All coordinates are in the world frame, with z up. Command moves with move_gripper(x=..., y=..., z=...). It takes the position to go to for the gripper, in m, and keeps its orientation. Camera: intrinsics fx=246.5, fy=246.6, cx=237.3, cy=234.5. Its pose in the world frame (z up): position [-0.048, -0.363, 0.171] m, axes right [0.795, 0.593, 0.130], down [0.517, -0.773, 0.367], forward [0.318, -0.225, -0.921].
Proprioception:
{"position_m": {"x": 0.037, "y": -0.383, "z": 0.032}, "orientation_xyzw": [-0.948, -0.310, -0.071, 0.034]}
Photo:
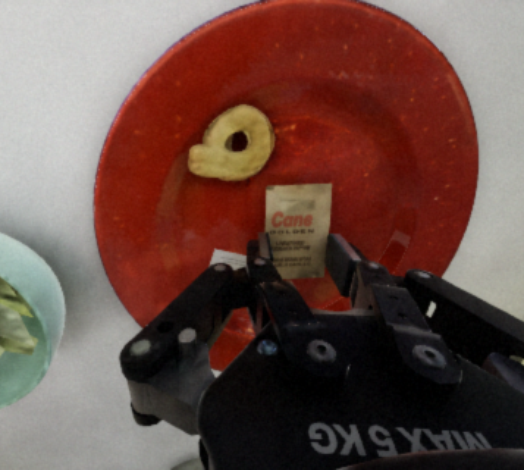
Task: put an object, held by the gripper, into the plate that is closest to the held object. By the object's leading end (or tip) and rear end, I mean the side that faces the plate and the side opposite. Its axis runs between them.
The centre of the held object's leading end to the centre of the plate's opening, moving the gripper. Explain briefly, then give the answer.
Now at {"x": 0.037, "y": -0.383, "z": 0.032}
Move by {"x": 0.010, "y": -0.004, "z": -0.010}
x: 0.037 + 0.010 = 0.047
y: -0.383 - 0.004 = -0.387
z: 0.032 - 0.010 = 0.022
So: move_gripper(x=0.047, y=-0.387, z=0.022)

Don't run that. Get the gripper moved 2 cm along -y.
move_gripper(x=0.037, y=-0.403, z=0.032)
